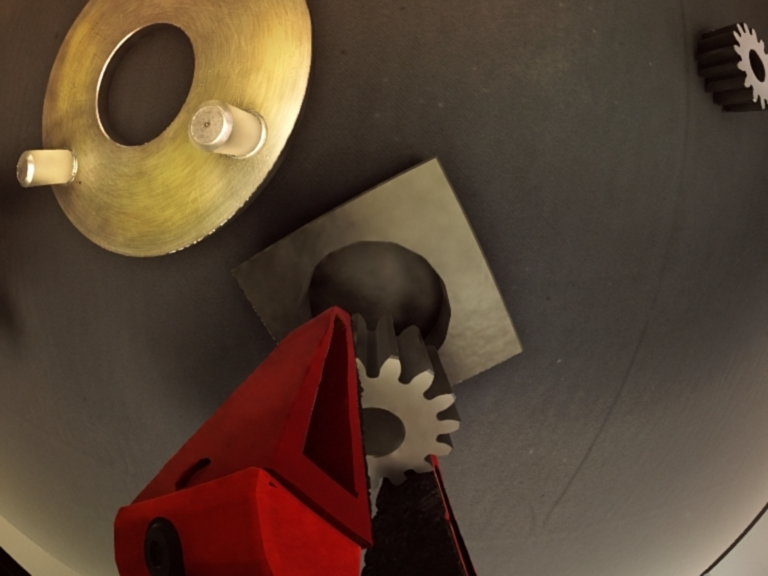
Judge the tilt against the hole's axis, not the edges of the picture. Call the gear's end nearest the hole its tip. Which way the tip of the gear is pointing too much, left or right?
It points too much to the left.
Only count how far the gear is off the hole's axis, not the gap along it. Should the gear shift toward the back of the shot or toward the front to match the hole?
Toward the front
